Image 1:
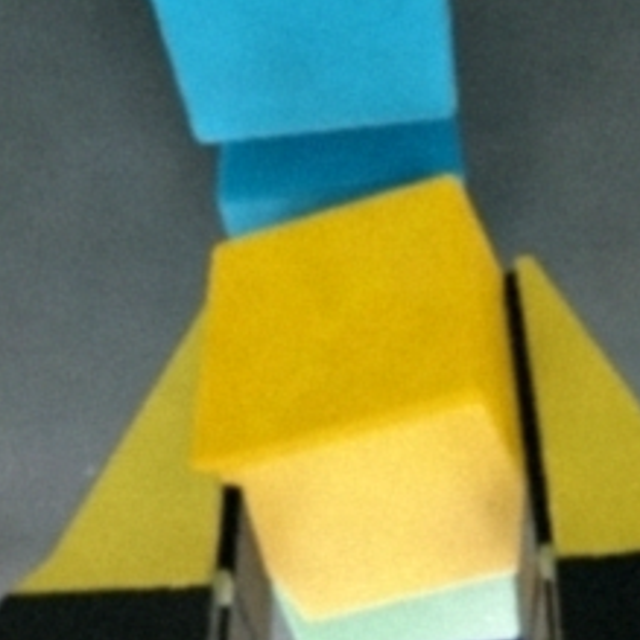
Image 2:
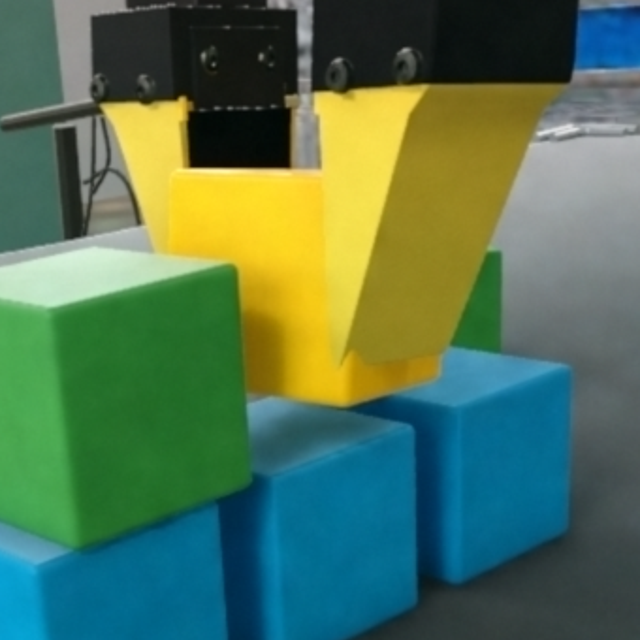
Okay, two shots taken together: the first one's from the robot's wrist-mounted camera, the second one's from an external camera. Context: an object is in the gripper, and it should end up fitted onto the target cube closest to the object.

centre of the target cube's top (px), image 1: (353, 259)
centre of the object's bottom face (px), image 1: (377, 288)
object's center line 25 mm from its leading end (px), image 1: (385, 476)
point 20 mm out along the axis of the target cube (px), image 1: (358, 405)
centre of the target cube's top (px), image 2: (273, 432)
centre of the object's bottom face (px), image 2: (304, 381)
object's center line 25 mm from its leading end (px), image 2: (313, 207)
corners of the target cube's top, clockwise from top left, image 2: (131, 439), (274, 393), (419, 424), (271, 479)
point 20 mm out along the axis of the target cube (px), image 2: (266, 299)
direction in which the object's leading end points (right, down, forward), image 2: [-0.02, 0.96, 0.29]
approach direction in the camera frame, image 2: [0.09, 0.93, 0.37]
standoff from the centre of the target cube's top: 7.3 mm
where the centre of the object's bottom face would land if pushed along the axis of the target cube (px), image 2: (306, 429)
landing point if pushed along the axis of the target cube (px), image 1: (374, 239)
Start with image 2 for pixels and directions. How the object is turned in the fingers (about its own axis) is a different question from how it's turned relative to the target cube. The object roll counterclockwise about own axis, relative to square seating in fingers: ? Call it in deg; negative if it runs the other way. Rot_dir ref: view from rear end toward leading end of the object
16
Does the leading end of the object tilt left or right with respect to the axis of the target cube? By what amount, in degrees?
left, 6 deg
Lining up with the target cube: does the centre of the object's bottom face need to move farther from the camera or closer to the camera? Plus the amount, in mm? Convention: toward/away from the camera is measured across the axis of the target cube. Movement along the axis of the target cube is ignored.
closer, 0.5 mm
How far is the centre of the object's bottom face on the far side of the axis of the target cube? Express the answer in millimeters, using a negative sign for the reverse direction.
0.5
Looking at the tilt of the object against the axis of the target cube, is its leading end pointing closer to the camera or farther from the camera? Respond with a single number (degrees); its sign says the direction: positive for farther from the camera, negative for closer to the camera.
-6
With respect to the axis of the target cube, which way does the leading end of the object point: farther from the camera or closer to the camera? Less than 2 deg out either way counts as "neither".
closer
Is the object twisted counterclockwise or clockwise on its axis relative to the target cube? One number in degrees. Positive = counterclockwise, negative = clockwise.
15
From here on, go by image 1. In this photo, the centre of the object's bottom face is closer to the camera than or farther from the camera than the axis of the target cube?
closer
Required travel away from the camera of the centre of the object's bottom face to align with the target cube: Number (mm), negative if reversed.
4.1
